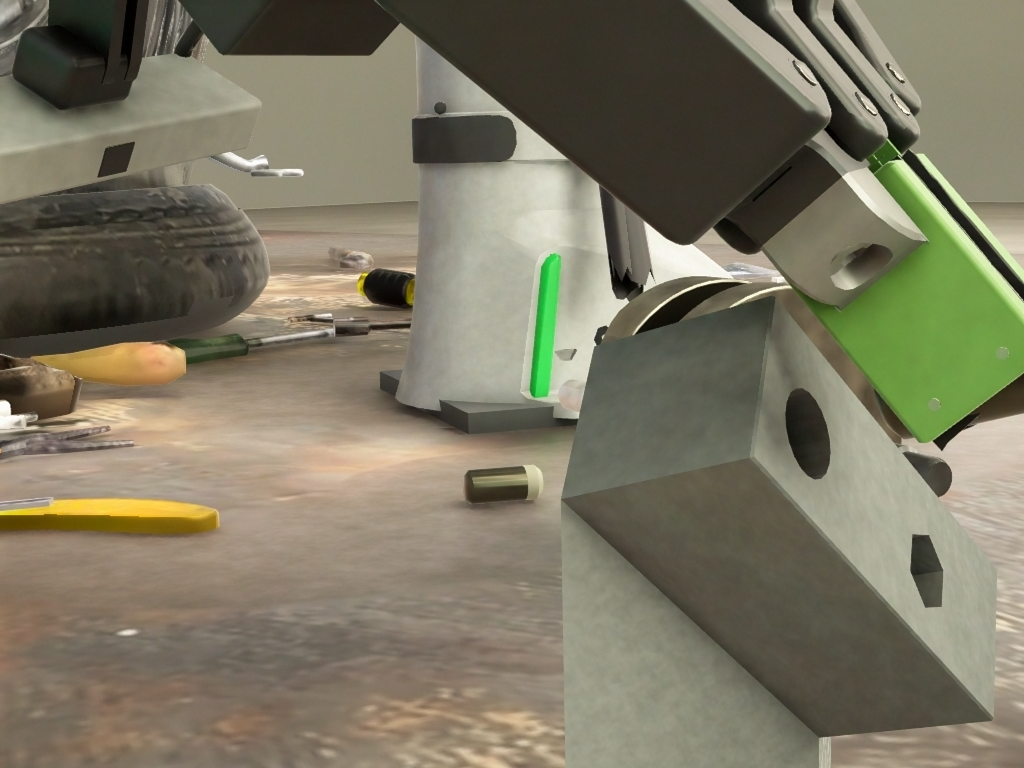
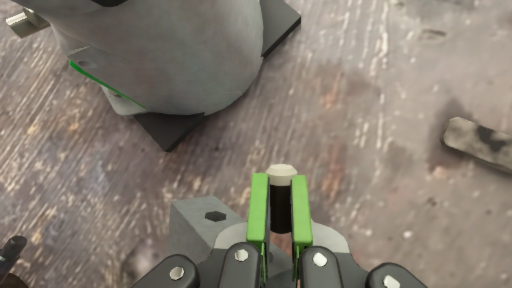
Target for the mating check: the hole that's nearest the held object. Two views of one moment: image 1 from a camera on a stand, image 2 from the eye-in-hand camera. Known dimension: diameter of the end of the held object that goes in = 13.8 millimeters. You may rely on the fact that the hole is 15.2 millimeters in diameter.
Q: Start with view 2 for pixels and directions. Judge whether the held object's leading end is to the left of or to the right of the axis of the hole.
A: Right
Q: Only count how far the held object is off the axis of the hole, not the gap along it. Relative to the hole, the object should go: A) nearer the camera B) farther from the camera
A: B
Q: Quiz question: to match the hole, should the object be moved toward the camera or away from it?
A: Away from it
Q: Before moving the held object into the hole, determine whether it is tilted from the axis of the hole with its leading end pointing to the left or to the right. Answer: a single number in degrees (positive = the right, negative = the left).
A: 8
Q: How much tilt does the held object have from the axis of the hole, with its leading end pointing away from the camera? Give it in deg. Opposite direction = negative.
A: -1
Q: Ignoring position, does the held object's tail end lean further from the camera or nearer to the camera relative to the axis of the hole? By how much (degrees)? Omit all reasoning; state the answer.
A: 1° further
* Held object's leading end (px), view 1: (884, 397)
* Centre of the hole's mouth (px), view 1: (808, 433)
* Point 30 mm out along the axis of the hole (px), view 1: (984, 393)
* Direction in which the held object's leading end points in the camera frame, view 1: [-0.86, 0.23, 0.45]
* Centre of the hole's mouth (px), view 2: (258, 255)
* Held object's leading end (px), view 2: (281, 229)
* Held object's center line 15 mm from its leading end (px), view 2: (281, 198)
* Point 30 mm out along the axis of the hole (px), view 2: (266, 198)
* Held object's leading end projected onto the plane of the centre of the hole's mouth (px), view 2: (275, 263)
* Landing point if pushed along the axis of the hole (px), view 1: (779, 421)
